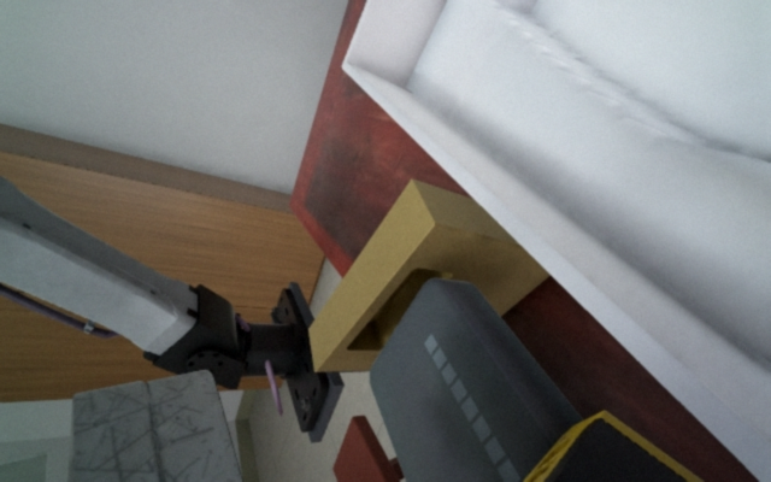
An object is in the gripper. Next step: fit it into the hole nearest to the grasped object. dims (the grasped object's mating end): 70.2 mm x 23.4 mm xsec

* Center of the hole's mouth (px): (395, 314)
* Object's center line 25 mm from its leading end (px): (437, 371)
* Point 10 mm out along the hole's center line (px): (401, 332)
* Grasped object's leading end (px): (413, 326)
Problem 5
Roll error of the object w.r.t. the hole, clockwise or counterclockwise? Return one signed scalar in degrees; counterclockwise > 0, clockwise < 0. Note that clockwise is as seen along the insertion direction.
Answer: +1
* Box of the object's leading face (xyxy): [367, 275, 463, 369]
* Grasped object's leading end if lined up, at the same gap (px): (402, 333)
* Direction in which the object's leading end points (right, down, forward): [-0.36, -0.59, 0.72]
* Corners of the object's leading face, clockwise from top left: (426, 275), (463, 280), (403, 367), (367, 369)
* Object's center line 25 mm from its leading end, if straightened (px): (431, 377)
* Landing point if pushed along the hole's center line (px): (406, 307)
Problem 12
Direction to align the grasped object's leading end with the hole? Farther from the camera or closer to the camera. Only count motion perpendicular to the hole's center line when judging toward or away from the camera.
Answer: Farther
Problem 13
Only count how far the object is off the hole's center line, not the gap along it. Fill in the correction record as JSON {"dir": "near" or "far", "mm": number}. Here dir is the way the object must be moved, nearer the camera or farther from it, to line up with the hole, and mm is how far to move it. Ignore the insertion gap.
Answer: {"dir": "far", "mm": 3.1}
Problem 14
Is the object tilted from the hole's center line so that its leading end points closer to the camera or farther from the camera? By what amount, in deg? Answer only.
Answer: 7° farther
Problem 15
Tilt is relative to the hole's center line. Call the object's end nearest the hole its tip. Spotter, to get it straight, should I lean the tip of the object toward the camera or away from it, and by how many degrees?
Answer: Toward the camera, 7°
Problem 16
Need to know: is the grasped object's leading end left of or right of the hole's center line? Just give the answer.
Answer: Right
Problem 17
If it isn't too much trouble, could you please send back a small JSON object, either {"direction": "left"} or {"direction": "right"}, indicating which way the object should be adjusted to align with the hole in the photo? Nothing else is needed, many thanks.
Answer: {"direction": "left"}
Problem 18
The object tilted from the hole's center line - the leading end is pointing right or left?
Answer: Left
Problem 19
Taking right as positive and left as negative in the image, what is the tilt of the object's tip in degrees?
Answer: -8°
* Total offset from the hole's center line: 6.9 mm
